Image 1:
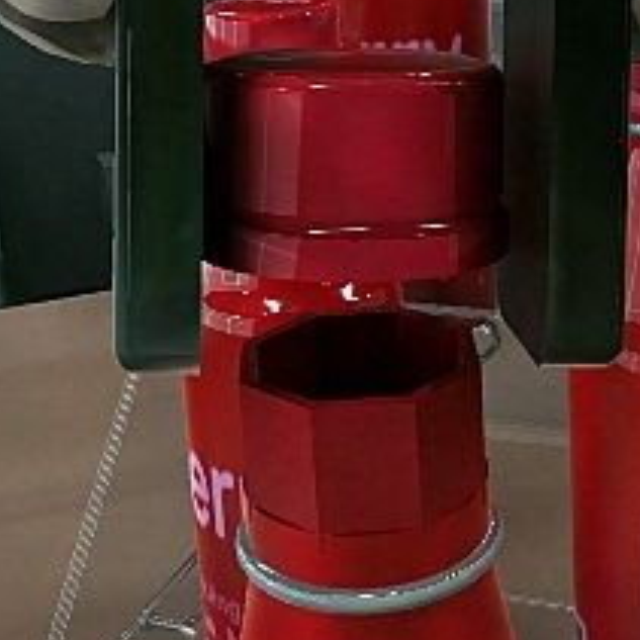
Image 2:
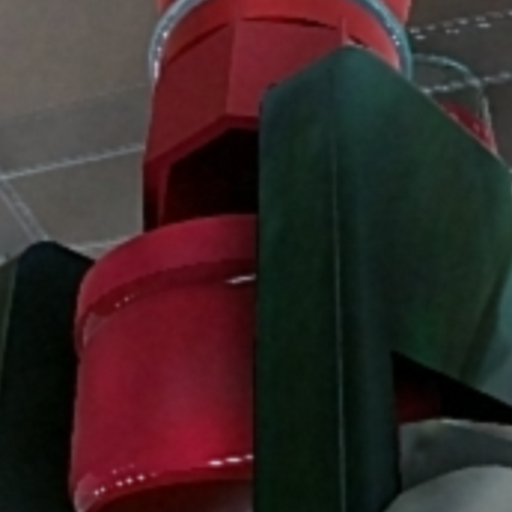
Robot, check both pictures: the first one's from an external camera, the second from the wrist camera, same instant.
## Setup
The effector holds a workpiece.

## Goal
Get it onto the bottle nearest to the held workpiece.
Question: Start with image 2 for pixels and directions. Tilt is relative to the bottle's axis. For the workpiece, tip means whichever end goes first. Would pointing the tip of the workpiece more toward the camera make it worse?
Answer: Yes

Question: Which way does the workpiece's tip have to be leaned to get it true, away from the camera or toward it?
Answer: Away
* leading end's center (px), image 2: (263, 314)

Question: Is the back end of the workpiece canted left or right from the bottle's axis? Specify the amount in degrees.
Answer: right, 2°

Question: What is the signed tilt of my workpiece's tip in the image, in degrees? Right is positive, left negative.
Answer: -2°
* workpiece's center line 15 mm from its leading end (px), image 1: (351, 85)
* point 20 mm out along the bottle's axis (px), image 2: (261, 416)
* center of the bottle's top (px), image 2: (271, 214)
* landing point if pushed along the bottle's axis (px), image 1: (357, 355)
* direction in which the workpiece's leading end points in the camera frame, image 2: [0.00, -0.85, 0.52]
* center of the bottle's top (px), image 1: (358, 353)
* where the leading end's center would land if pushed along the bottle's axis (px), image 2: (269, 210)
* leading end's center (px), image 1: (350, 246)

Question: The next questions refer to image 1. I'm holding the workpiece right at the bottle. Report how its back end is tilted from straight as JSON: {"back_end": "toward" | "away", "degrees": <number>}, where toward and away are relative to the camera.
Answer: {"back_end": "away", "degrees": 8}

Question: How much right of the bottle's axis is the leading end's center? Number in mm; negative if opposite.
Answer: -0.1

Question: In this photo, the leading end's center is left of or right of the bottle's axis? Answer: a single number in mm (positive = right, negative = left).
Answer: -0.1
